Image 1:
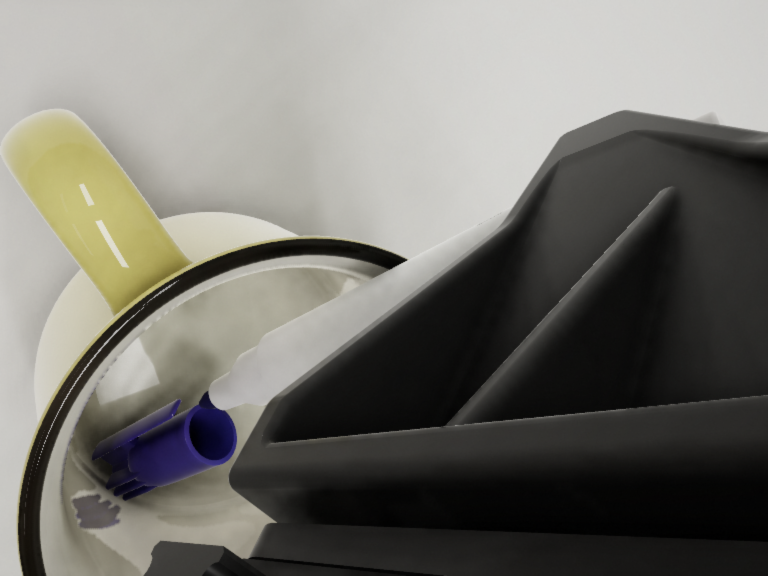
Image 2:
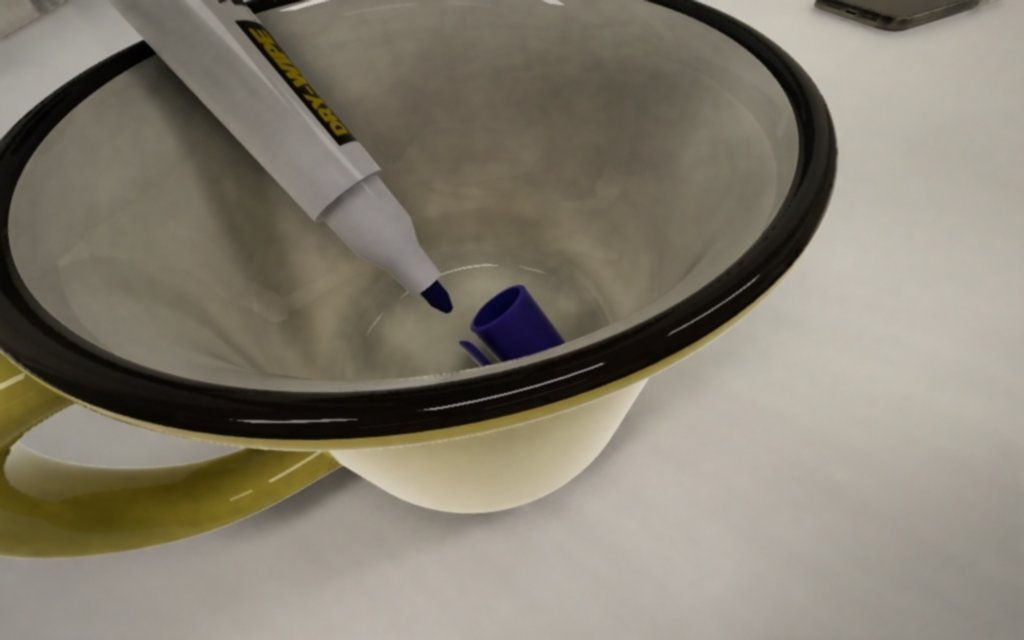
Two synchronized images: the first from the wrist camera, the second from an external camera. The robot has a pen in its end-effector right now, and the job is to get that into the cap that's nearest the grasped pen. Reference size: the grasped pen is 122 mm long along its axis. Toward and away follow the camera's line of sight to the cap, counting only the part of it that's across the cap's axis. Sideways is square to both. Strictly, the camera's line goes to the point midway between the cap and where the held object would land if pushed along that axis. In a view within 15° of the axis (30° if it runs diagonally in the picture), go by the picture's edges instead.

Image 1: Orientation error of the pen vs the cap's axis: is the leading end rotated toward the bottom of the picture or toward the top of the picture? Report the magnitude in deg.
up, 0.3°

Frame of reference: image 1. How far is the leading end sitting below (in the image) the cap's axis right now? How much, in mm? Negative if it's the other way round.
-7

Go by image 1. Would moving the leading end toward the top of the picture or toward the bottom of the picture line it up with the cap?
down

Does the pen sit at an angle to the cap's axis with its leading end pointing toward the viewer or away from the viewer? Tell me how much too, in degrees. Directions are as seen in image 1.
toward, 0.6°

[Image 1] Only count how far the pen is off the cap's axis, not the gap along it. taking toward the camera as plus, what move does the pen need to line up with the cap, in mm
-5 mm
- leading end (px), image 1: x=201, y=404
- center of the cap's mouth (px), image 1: x=212, y=433
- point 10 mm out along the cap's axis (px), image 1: x=238, y=421
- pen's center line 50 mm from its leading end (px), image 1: x=359, y=328
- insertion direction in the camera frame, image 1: [-0.75, 0.39, 0.54]
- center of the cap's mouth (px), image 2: x=496, y=306
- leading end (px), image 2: x=450, y=312
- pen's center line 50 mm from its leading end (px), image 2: x=249, y=82
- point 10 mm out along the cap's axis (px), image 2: x=468, y=272
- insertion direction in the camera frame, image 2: [0.59, 0.72, 0.37]
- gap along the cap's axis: 7 mm
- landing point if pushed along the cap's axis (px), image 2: x=470, y=334
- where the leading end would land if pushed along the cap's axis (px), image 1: x=184, y=413
